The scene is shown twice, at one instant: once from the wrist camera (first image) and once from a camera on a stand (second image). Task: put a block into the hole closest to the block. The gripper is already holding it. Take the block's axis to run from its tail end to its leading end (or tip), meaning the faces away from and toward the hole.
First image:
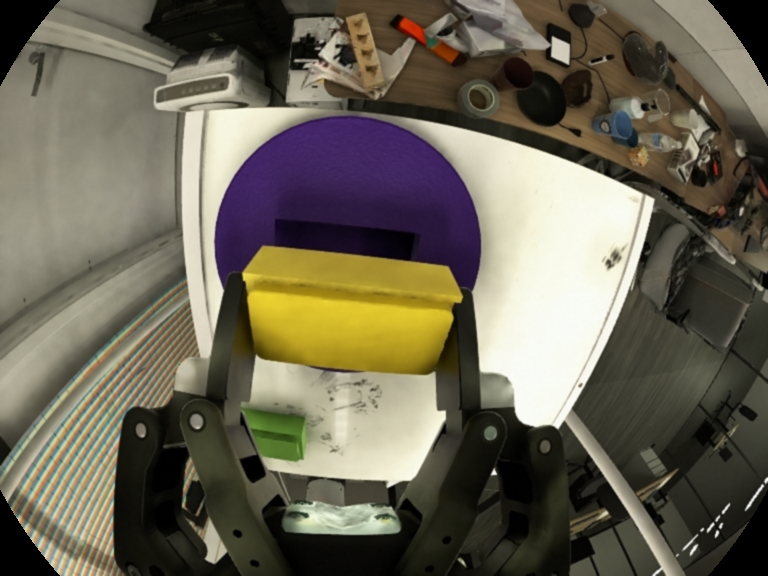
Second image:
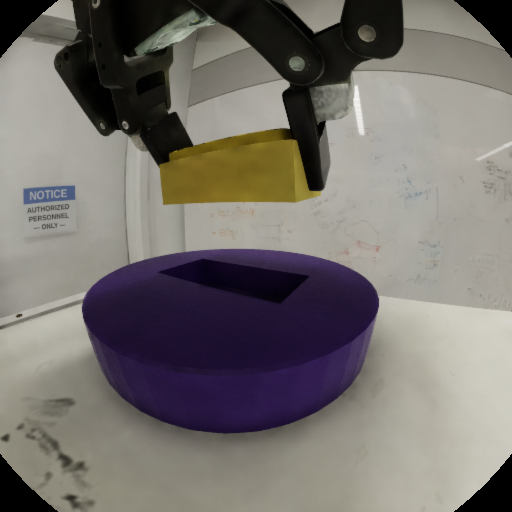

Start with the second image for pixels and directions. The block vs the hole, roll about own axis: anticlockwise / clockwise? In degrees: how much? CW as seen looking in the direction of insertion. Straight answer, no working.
0.5° clockwise

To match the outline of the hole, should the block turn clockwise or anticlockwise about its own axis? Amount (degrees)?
0.5° anticlockwise

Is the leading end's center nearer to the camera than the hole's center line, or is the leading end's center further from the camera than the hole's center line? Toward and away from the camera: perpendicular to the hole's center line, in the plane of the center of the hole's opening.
nearer

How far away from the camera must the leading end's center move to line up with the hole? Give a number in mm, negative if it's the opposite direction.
3.2

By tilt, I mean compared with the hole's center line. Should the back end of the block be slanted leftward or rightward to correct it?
It should be slanted rightward.

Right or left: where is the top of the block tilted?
left

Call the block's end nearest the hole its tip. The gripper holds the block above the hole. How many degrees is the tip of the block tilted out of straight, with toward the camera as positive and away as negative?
-6.3°

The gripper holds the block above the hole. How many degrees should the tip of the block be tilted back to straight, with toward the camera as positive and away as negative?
+6.3°
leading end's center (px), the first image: (351, 295)
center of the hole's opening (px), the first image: (343, 261)
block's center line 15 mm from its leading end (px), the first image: (348, 320)
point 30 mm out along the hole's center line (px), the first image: (337, 287)
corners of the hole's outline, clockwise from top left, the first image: (275, 218), (420, 233), (408, 302), (274, 288)
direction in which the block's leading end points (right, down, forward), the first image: [-0.04, -0.52, 0.85]
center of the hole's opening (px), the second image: (229, 274)
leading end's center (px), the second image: (237, 198)
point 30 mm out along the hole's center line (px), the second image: (228, 209)
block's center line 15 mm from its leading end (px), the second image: (235, 163)
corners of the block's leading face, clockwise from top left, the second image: (163, 205), (207, 196), (321, 195), (295, 202)
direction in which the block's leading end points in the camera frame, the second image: [0.05, 0.94, 0.33]
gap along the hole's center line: 34.9 mm
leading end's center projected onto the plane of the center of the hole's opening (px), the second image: (238, 276)
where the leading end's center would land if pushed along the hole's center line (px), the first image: (354, 263)
